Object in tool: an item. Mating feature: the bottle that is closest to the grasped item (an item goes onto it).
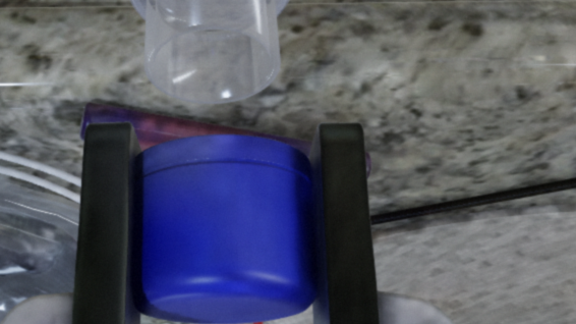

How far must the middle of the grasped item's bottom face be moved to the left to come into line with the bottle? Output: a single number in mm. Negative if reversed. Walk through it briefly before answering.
Leading end at [219, 168], bottle at [212, 66]
Gap along the axis ≈ 21.1 mm
Pushed straight on, it lands at [217, 68]
Its miss has a component of 4.6 px to the right
Scale that way ≈ 5.4 px/mm
Offset = 4.6 / 5.4 = 0.9 mm
Answer: 0.9

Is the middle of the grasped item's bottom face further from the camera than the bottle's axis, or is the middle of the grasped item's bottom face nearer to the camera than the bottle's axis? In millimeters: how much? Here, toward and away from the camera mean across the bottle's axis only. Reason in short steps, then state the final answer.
Leading end at [219, 168], bottle at [212, 66]
Gap along the axis ≈ 21.1 mm
Pushed straight on, it lands at [217, 68]
Its miss has a component of 1.6 px further from the camera
Scale that way ≈ 3.21 px/mm
Offset = 1.6 / 3.21 = 0.5 mm
Answer: Further, 0.5 mm

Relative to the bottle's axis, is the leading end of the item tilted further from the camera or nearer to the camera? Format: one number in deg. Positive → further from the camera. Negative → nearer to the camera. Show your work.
If it were straight, the item would be seen about 61° from end-on
It's seen about 70° from end-on
Its tail end leans 70 - 61 = 9° further from the camera, so its leading end points nearer to the camera
Answer: -9

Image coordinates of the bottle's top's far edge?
[213, 104]

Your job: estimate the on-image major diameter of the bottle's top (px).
137 px

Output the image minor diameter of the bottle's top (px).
81 px

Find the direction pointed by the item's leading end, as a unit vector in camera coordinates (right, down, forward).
[-0.01, -0.89, 0.45]

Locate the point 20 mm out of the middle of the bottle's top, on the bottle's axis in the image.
[214, 161]
